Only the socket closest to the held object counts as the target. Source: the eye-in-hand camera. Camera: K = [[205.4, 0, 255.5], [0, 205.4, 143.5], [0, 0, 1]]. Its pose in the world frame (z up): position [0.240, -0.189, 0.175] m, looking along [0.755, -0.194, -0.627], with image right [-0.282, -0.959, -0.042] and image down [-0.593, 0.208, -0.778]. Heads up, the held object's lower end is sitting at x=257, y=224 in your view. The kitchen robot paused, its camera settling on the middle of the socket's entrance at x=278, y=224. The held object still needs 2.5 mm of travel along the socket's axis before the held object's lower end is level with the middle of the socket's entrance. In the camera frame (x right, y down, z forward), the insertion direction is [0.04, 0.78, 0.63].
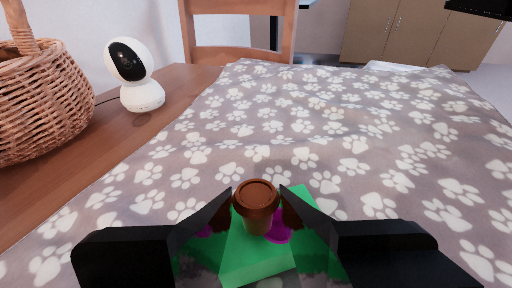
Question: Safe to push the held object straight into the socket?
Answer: No. Tilt the held object's tail end 6° towards the camera, pivoting on its leading end. Move the held object 15.0 mm right and 1.8 mm away from the camera. Then push it straight in.

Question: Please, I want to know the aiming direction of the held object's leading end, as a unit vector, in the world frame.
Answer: [-0.10, 0.02, -1.00]

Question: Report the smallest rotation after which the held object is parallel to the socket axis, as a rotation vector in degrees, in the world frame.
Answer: [-1, -6, 0]

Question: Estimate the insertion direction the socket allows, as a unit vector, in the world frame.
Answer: [0.00, 0.00, -1.00]

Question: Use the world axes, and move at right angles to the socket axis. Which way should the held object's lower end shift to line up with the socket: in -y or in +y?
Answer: -y

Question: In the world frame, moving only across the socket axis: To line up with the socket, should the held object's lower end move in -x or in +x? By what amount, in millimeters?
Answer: -x, 3.1 mm

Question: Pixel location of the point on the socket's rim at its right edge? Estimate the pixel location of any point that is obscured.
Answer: x=295, y=224

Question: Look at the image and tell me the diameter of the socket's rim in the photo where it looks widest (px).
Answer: 34 px

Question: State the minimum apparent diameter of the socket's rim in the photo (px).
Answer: 31 px

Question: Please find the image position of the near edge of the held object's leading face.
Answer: x=257, y=237

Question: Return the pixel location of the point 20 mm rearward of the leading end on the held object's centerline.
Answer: x=256, y=205

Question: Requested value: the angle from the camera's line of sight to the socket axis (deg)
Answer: 30°

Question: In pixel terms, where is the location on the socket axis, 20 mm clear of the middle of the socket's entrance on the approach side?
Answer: x=279, y=208

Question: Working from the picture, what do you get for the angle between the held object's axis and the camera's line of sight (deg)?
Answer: 36°

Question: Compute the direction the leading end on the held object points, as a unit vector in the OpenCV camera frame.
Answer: [0.05, 0.84, 0.55]

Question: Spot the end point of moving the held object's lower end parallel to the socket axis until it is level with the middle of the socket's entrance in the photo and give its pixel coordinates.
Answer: x=258, y=226
